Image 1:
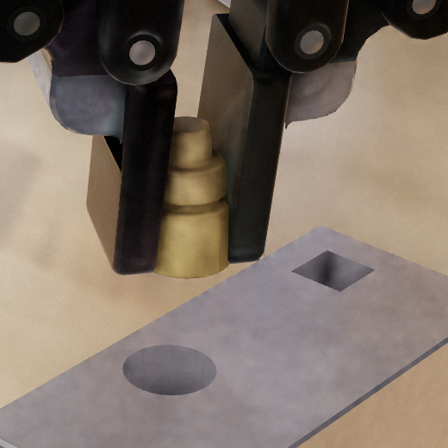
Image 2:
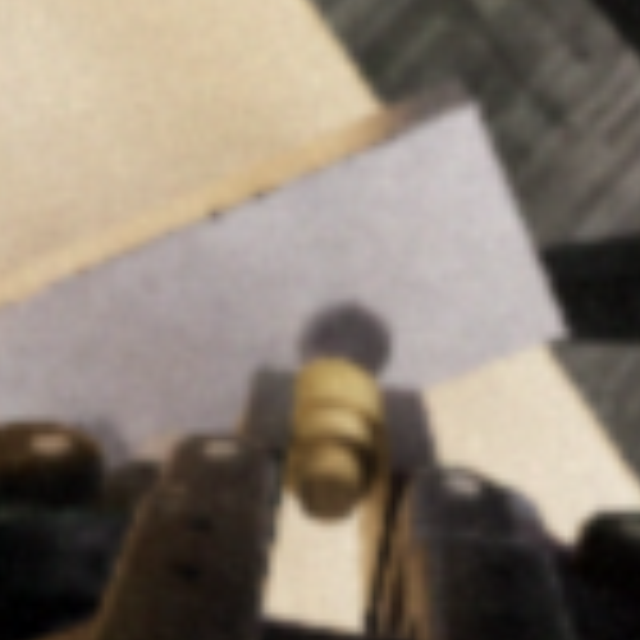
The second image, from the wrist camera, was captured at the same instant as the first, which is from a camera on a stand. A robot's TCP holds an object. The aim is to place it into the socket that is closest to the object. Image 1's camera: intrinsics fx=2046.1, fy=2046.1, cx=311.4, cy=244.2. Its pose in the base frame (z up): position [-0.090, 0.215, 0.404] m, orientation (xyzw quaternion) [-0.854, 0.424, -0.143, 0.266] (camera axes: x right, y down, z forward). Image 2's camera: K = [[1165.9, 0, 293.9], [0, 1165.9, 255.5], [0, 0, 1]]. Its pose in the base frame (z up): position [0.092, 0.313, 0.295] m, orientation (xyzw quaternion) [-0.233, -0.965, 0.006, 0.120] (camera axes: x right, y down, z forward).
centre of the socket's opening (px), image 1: (169,369)
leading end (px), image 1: (185,260)
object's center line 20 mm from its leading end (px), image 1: (186,148)
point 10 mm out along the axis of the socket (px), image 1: (171,319)
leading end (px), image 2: (330,403)
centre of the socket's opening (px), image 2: (344,347)
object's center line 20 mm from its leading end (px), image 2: (328,479)
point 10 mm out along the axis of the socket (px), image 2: (345,372)
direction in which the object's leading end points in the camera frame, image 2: [0.04, -0.40, 0.92]
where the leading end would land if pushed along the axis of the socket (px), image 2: (329,349)
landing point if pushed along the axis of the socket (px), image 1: (181,365)
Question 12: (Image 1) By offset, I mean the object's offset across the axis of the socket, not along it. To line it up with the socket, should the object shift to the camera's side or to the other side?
the camera's side
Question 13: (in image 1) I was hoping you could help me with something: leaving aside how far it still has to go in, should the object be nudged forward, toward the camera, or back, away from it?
forward
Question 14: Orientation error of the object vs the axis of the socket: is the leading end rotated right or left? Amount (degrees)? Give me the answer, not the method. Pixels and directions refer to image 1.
right, 1 degree
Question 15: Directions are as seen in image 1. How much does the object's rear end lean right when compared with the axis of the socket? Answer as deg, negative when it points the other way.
-1
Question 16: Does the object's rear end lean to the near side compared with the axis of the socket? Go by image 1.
no
